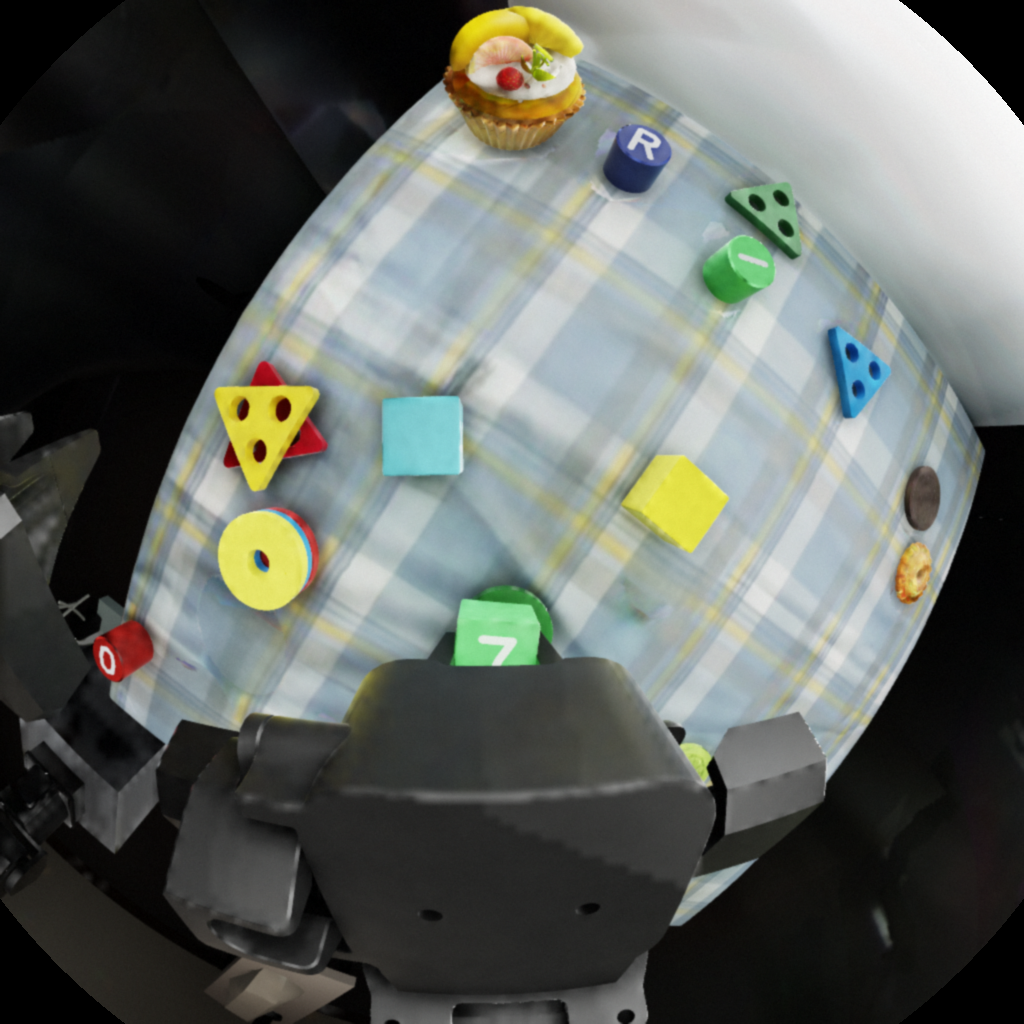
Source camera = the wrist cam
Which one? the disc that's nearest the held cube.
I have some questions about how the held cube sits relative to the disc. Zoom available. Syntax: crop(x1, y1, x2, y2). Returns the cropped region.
crop(360, 550, 590, 780)
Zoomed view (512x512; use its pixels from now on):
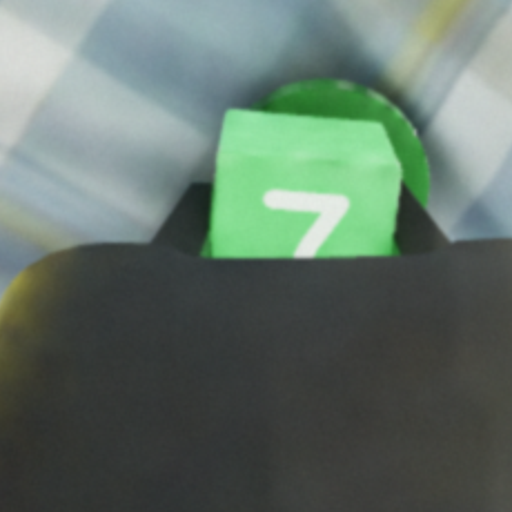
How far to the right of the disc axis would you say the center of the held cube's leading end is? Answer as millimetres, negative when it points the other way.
-5.4
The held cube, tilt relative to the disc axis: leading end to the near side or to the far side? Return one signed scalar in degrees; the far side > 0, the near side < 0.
4
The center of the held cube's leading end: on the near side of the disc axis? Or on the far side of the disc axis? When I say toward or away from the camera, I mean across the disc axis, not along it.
Near side
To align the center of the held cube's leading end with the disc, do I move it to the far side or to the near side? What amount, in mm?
Far side, 6.0 mm
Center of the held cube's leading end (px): [297, 189]
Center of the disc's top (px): [324, 189]
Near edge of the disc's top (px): [314, 88]
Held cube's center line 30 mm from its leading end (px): [302, 246]
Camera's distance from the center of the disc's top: 20.6 cm
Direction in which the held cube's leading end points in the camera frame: [-0.06, -0.04, 1.00]
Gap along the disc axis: 12.4 mm
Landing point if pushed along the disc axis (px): [295, 165]
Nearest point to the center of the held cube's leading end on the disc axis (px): [328, 214]
